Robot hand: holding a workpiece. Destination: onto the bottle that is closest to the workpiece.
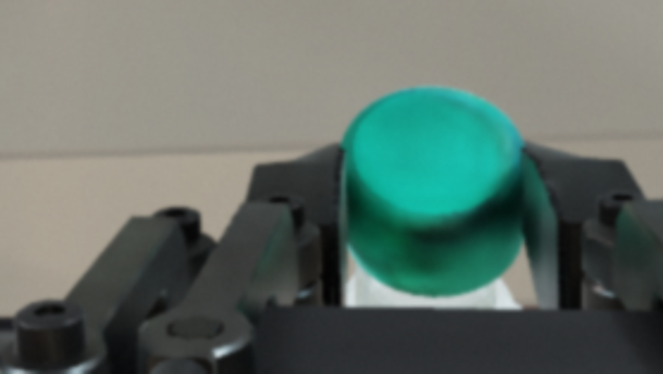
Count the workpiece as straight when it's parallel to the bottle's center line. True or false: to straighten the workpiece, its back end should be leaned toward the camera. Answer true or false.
false

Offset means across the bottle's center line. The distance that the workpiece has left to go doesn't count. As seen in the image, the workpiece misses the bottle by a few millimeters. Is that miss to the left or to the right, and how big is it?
To the right, 0.9 mm
